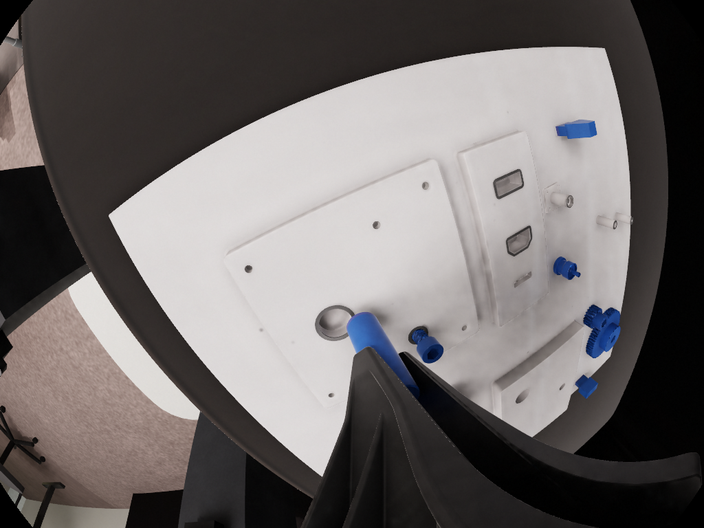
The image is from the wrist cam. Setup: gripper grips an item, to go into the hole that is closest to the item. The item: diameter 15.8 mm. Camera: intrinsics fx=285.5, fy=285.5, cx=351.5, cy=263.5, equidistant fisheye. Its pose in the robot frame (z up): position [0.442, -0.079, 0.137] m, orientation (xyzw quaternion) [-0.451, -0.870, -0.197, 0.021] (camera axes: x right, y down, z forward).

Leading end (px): (362, 325)
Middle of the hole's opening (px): (335, 323)
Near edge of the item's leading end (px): (357, 312)
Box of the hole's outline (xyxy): [318, 309, 352, 337]
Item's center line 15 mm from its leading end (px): (371, 343)
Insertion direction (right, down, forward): [-0.21, -0.32, 0.92]
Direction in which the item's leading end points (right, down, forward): [-0.25, -0.39, 0.88]
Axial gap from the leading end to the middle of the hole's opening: 7 mm
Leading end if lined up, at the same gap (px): (338, 331)
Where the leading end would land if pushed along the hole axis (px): (358, 317)
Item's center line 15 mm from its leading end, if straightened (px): (370, 342)

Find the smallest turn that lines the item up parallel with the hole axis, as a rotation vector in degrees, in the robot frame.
[4, -2, 0]

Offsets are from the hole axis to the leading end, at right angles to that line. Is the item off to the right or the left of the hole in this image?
The right

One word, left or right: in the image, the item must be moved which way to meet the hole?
left

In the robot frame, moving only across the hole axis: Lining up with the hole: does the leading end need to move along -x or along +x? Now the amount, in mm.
+x, 9 mm

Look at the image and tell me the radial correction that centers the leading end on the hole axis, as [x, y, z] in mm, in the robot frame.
[8.7, -8.1, 0.0]

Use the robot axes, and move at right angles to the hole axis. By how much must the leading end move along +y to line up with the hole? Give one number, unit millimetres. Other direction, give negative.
-8
